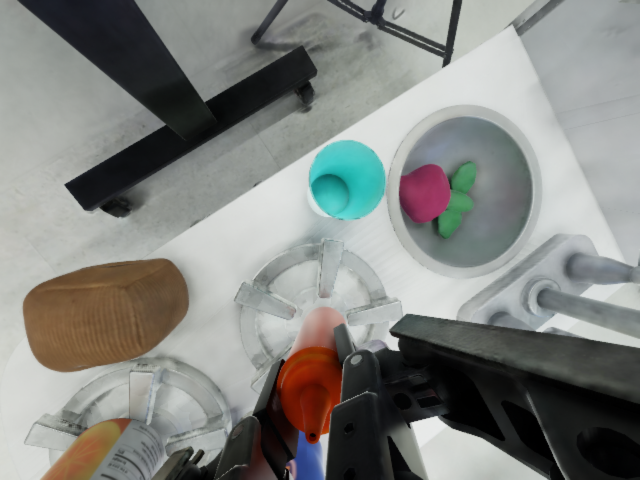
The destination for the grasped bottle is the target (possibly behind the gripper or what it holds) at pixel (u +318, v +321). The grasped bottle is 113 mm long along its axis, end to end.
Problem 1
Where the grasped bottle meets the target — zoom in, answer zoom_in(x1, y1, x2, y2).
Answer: zoom_in(260, 230, 510, 480)
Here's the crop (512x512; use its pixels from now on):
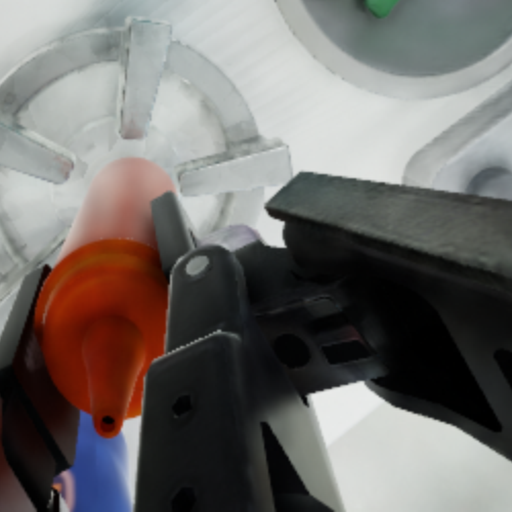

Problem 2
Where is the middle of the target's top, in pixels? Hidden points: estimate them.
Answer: [119, 187]

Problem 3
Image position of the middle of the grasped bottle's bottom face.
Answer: [132, 202]

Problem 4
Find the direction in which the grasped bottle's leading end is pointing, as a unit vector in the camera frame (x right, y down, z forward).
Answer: [0.05, 0.08, 1.00]

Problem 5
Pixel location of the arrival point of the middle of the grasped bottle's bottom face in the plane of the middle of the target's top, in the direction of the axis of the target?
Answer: [126, 187]

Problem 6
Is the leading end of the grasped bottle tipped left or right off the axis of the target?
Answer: right

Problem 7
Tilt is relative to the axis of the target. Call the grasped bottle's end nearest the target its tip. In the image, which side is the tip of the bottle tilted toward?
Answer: Right

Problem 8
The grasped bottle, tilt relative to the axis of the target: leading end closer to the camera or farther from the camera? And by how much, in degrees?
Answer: 11° farther
